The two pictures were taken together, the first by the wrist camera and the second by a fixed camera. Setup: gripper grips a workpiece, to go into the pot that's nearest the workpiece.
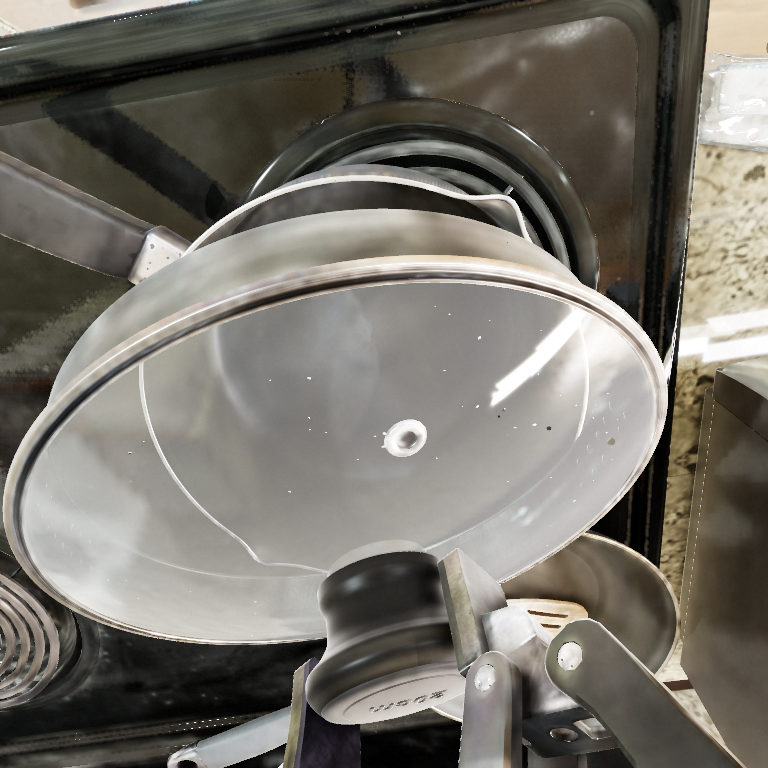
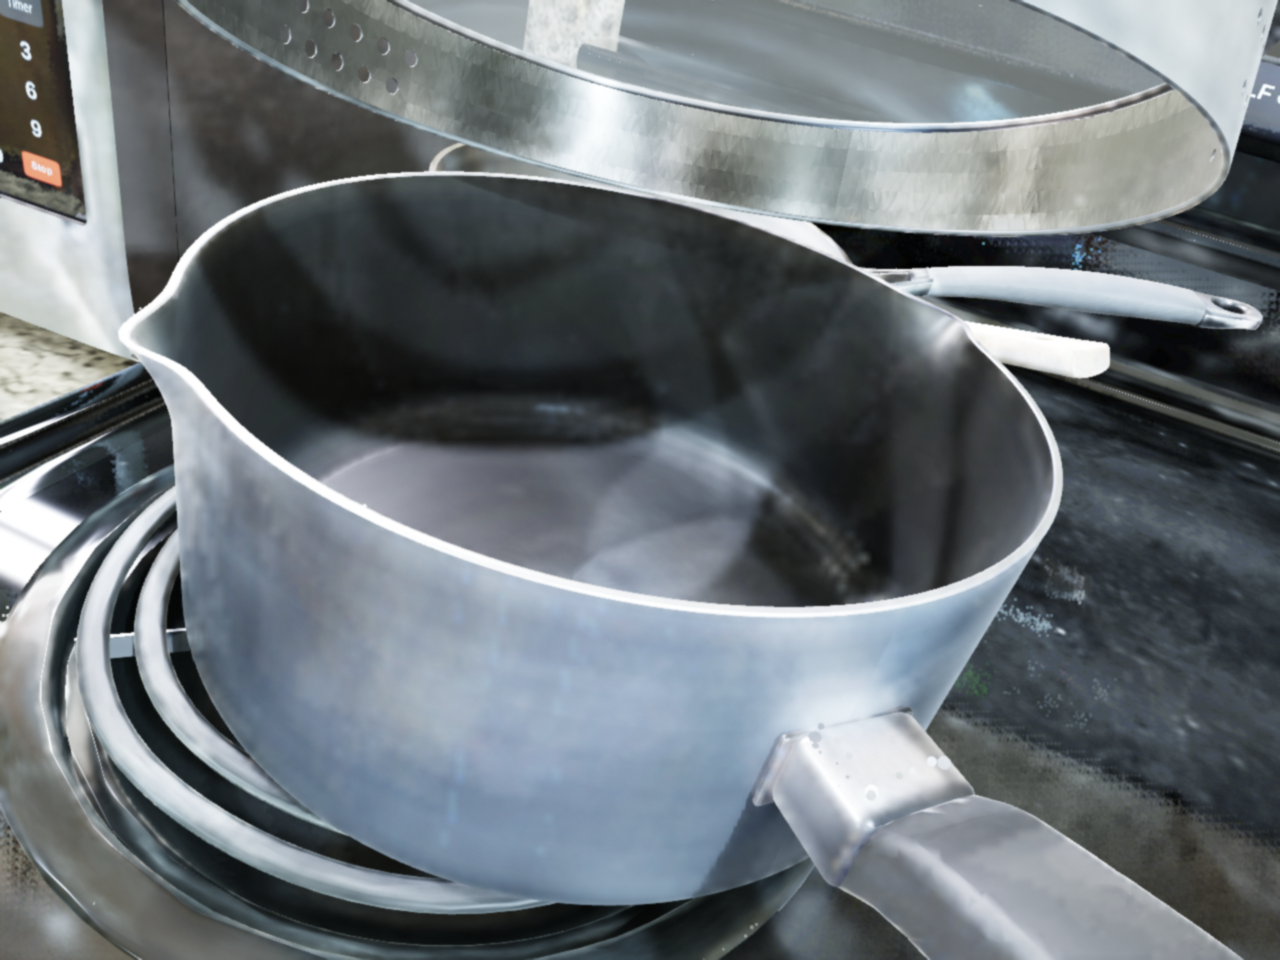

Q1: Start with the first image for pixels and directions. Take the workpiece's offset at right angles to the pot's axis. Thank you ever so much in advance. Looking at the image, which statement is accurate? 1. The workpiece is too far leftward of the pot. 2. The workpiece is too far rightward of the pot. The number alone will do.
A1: 1
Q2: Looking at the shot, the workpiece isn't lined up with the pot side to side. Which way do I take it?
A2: Right
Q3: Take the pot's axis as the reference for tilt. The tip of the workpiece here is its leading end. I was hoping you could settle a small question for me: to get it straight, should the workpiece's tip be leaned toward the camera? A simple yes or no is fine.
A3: No
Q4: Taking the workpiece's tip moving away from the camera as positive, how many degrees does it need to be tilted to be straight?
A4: 21°
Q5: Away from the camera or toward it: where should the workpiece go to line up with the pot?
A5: Away from it
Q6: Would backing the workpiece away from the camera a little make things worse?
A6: No
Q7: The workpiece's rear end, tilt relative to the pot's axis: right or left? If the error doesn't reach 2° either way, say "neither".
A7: right
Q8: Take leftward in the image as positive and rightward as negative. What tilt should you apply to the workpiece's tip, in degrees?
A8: -13°
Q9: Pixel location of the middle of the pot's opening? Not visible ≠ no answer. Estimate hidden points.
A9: (366, 409)
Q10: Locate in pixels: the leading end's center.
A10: (353, 452)
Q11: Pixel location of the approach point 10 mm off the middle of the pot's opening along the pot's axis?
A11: (366, 420)
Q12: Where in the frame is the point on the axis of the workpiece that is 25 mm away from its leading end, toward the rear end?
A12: (366, 511)
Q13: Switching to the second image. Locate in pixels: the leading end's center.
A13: (680, 131)
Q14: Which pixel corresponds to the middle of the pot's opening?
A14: (635, 325)
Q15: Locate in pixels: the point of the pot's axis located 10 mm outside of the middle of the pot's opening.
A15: (644, 287)
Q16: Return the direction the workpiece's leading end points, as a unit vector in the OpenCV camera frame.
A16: [-0.20, 0.97, 0.14]
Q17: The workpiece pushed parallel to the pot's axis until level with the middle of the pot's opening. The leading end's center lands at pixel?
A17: (633, 341)
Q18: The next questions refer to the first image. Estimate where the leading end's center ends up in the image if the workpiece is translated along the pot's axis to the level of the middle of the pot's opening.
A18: (357, 394)
